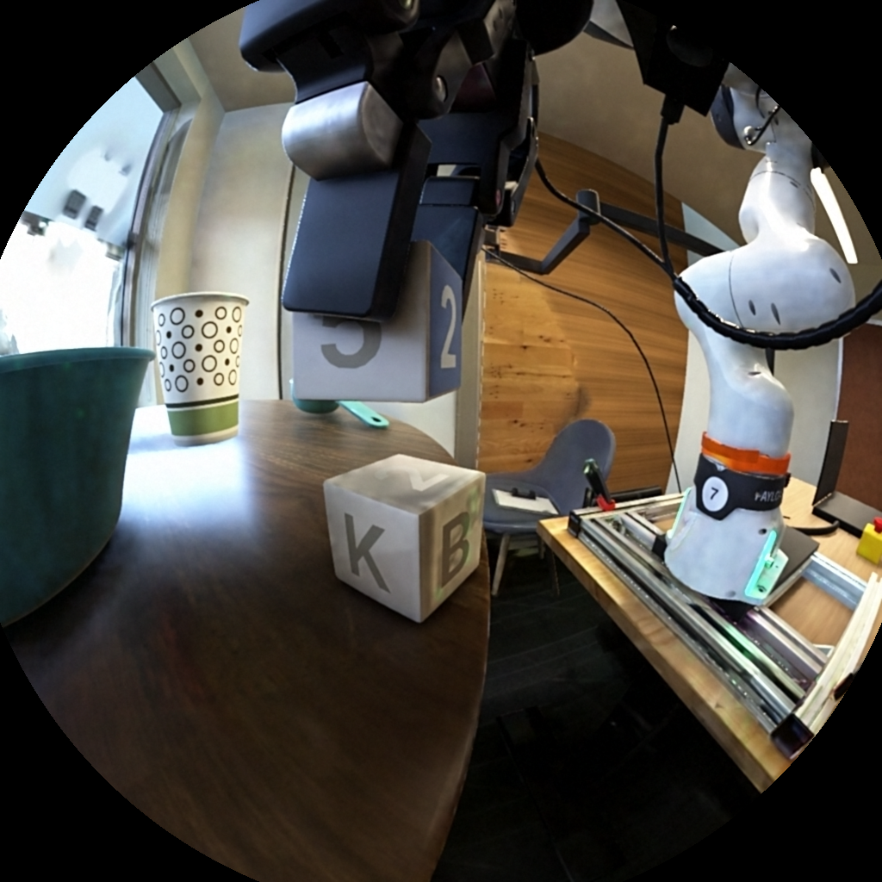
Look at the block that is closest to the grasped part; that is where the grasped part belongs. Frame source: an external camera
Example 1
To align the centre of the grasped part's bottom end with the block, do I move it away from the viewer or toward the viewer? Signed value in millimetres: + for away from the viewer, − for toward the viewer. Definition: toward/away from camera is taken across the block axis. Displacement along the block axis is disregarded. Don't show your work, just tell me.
0.7
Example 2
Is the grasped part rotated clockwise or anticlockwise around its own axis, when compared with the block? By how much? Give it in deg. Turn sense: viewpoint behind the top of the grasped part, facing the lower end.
Anticlockwise, 17.9°
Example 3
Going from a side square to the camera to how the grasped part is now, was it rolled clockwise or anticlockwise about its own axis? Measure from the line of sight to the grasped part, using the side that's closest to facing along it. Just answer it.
Clockwise
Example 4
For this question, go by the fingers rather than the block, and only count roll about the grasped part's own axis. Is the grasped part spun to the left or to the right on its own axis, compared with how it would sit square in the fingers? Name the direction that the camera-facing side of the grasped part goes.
Right
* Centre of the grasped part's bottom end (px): (384, 394)
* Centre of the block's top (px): (406, 476)
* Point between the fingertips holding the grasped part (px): (384, 327)
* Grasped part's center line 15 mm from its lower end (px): (384, 327)
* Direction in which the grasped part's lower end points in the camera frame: [-0.01, 0.97, 0.24]
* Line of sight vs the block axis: 69.6°
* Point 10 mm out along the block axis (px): (406, 436)
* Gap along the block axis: 20.1 mm
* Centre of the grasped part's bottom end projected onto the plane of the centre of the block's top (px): (386, 477)
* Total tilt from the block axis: 0.6°
